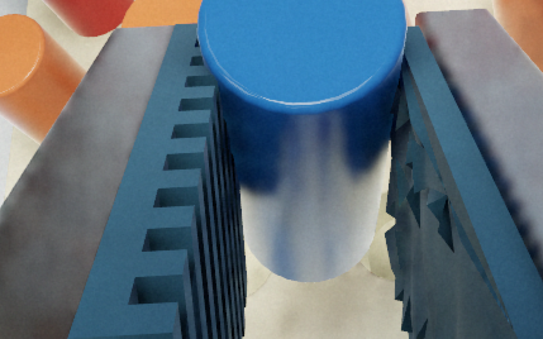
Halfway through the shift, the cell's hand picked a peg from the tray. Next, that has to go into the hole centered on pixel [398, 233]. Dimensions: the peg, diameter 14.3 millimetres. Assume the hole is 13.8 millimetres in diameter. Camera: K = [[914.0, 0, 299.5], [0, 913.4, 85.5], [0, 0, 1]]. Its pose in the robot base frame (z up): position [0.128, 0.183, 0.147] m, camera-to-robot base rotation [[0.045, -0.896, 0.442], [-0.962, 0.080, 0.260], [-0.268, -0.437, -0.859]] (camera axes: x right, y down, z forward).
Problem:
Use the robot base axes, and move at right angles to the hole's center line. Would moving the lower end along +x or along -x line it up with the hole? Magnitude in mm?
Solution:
+x, 10.9 mm
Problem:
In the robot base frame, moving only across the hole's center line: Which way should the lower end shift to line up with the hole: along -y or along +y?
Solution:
-y
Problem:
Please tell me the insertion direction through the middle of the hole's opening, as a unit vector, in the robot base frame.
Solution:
[0.00, 0.00, -1.00]
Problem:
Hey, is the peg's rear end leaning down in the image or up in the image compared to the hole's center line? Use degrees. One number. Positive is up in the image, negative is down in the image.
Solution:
1.0
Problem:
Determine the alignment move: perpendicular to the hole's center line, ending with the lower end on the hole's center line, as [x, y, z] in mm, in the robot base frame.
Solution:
[10.9, -2.3, 0.0]
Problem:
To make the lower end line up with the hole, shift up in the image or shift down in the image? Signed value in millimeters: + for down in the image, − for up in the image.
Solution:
-10.8
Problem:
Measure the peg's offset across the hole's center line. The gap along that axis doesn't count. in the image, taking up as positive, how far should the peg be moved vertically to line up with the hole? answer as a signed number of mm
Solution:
+10.8 mm
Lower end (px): (309, 218)
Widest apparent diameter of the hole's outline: 93 px
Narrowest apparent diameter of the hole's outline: 88 px
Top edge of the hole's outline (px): (395, 189)
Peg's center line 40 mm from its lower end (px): (301, 18)
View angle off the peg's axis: 19.7 degrees
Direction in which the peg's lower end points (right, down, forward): [0.02, 0.47, 0.88]
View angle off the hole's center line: 19.8 degrees
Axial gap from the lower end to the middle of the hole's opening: 41.3 mm
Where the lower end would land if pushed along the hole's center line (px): (382, 306)
